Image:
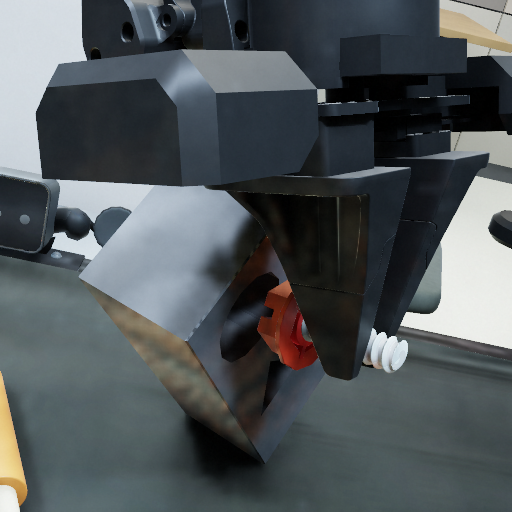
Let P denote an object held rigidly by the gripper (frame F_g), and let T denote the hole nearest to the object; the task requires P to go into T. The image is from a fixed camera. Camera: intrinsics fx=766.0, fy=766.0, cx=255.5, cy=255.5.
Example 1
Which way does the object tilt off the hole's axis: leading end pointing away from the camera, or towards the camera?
Away
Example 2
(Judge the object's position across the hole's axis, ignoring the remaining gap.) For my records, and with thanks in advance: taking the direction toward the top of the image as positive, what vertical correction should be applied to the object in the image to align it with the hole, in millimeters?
-6.6 mm
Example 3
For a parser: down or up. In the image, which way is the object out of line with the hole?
up
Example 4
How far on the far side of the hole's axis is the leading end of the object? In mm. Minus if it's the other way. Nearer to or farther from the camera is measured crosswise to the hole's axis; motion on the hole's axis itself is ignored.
8.4
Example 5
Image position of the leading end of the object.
(281, 313)
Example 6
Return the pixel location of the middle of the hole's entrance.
(250, 317)
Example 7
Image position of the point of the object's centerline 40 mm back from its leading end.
(377, 349)
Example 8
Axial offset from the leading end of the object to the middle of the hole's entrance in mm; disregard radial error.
6.0 mm
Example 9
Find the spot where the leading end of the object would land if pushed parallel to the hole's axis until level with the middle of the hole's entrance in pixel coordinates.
(268, 305)
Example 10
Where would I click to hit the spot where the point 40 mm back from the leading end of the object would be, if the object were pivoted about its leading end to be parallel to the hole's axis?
(380, 366)
